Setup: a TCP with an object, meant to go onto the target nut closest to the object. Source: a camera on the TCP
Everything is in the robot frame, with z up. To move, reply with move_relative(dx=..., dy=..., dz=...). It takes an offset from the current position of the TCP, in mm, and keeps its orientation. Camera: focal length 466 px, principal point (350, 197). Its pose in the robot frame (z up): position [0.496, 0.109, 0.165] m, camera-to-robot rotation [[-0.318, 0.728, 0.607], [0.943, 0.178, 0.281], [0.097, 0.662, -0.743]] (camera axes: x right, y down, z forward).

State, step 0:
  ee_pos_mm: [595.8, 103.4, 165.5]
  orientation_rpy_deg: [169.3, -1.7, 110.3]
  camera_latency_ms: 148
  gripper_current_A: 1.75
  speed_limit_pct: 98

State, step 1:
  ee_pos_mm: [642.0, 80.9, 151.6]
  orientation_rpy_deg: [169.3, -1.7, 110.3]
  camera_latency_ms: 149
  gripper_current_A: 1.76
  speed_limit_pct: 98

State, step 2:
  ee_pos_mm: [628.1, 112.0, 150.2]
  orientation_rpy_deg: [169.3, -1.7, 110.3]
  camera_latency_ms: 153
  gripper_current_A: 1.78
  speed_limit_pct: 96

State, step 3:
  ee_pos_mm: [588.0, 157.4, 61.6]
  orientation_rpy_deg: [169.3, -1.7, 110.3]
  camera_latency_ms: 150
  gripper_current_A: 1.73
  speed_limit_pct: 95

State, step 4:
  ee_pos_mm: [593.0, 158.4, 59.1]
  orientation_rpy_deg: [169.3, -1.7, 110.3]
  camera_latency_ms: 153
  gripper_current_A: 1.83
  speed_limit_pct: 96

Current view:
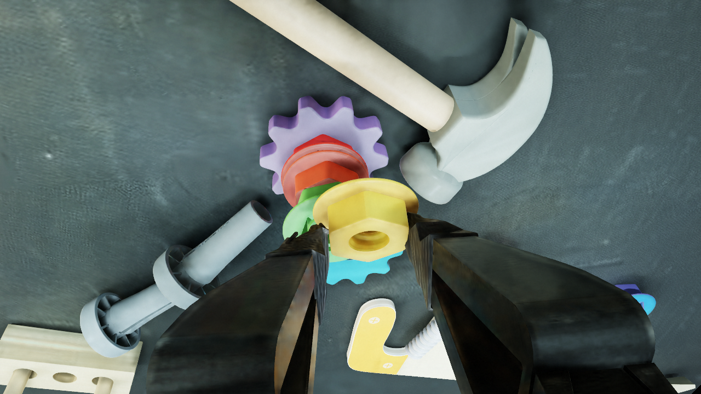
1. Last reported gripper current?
1.83 A
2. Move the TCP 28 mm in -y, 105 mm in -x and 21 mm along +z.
move_relative(dx=-105.0, dy=-28.0, dz=21.0)
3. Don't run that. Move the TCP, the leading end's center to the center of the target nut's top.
move_relative(dx=19.2, dy=-5.4, dz=-6.6)
